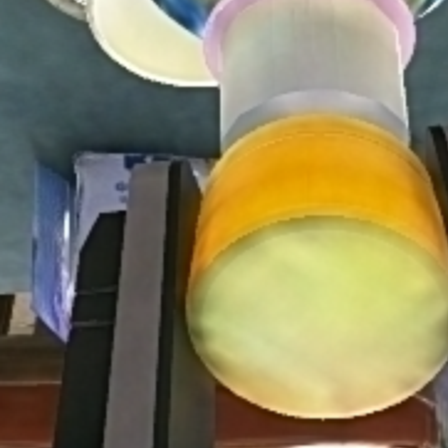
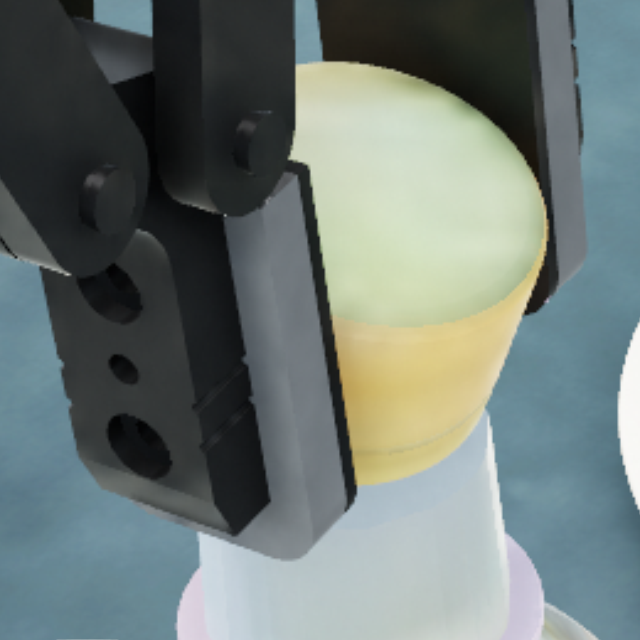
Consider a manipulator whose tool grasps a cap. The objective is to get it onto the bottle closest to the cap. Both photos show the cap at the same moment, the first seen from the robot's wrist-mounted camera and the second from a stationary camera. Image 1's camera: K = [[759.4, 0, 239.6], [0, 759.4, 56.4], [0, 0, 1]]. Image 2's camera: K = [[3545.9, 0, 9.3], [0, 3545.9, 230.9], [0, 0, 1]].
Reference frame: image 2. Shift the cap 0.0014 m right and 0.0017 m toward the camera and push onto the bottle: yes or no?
No. Swing the cap's back end 17 degrees left and 16 degrees away from the camera, pivoting on its leading end. Then make that move, and push it straight on.
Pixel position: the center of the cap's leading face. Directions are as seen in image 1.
[317, 214]
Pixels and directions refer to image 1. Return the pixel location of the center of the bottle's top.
[314, 149]
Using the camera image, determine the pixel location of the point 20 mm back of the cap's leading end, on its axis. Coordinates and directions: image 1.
[325, 322]
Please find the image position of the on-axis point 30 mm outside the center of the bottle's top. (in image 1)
[332, 360]
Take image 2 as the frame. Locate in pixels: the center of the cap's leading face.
[313, 345]
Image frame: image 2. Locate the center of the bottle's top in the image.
[340, 439]
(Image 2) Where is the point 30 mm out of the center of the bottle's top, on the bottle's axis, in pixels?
[304, 157]
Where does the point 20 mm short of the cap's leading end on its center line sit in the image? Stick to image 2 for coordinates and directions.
[364, 194]
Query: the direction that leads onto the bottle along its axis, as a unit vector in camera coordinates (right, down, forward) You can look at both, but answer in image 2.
[0.15, 0.83, 0.53]
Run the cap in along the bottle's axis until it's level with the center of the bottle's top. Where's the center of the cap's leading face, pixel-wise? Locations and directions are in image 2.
[324, 430]
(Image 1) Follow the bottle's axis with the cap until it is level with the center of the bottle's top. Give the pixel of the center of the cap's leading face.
[313, 157]
